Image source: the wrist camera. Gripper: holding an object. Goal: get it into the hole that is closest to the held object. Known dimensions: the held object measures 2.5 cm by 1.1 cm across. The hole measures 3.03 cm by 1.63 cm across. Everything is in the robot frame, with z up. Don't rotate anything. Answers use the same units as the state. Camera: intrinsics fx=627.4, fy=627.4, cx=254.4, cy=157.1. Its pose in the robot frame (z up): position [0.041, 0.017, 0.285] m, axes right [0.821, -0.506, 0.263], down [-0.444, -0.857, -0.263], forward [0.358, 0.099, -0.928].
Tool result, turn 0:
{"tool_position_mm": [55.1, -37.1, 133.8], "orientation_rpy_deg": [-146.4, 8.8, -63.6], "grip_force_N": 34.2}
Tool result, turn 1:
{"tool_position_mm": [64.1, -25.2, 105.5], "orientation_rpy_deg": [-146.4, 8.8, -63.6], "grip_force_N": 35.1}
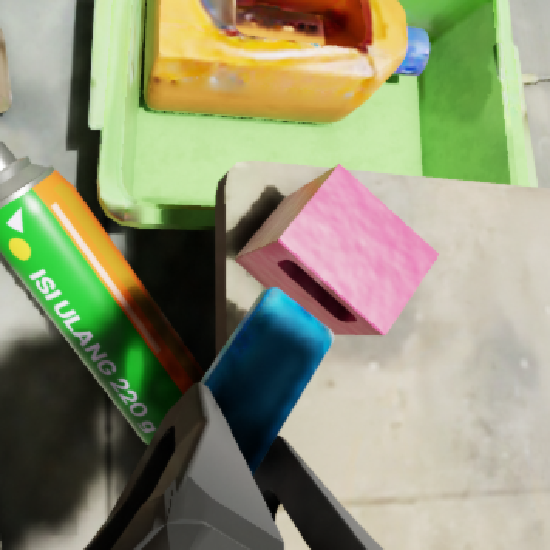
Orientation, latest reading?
[-146.4, 8.8, -63.6]

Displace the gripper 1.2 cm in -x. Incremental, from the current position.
[-12.0, 0.0, 0.0]

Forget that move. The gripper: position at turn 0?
[55.1, -37.1, 133.8]

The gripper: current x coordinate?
64.1 mm
